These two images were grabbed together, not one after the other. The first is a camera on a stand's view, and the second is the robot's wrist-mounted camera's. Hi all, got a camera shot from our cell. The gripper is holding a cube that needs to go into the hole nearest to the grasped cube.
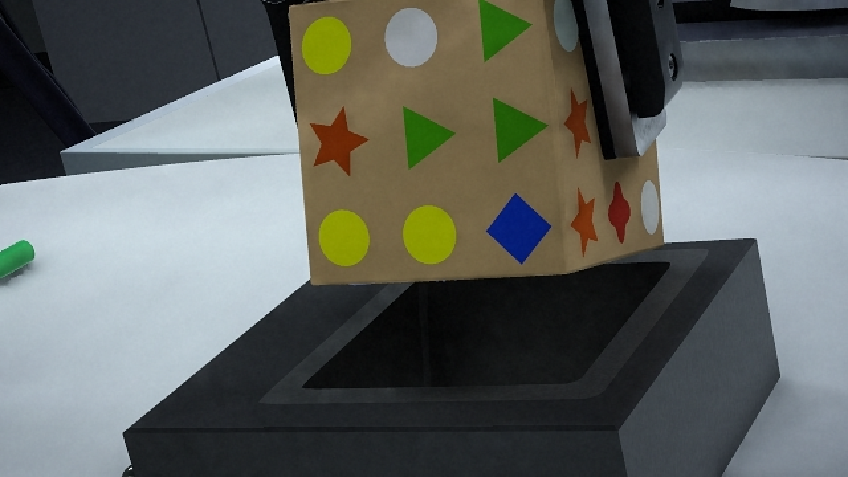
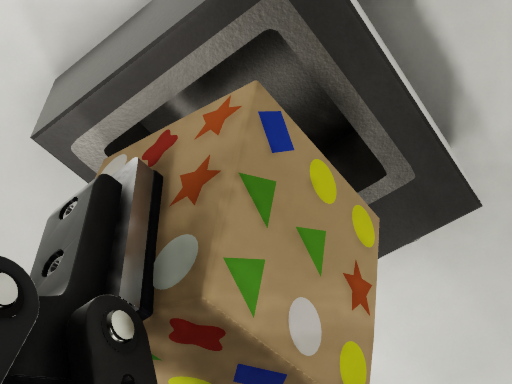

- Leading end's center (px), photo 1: (494, 269)
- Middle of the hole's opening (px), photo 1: (492, 322)
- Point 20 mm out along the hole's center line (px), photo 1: (471, 230)
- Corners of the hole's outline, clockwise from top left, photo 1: (297, 389), (424, 273), (675, 260), (576, 384)
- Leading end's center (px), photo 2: (240, 185)
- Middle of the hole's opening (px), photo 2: (249, 163)
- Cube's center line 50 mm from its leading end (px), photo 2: (198, 364)
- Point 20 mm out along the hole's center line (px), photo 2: (253, 210)
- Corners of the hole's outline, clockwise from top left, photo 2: (98, 150), (274, 23), (389, 174), (231, 262)
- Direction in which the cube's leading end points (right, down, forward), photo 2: [0.16, -0.76, 0.63]
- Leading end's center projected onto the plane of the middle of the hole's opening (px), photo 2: (239, 161)
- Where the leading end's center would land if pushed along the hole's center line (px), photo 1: (505, 318)

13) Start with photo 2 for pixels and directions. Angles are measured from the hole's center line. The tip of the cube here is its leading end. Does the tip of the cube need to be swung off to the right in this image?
No.

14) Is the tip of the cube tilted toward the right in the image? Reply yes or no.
yes

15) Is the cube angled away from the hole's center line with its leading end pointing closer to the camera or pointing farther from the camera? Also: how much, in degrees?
Closer, 10°

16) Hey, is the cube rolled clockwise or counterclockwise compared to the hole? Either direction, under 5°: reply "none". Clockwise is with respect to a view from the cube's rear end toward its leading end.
none

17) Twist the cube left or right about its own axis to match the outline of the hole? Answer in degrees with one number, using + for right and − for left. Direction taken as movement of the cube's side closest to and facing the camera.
1

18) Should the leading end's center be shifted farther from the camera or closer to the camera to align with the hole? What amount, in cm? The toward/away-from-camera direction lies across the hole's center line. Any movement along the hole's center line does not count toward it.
Farther, 0.1 cm

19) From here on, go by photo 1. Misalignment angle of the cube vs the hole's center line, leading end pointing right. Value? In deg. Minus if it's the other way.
-7

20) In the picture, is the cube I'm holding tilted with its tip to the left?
Yes
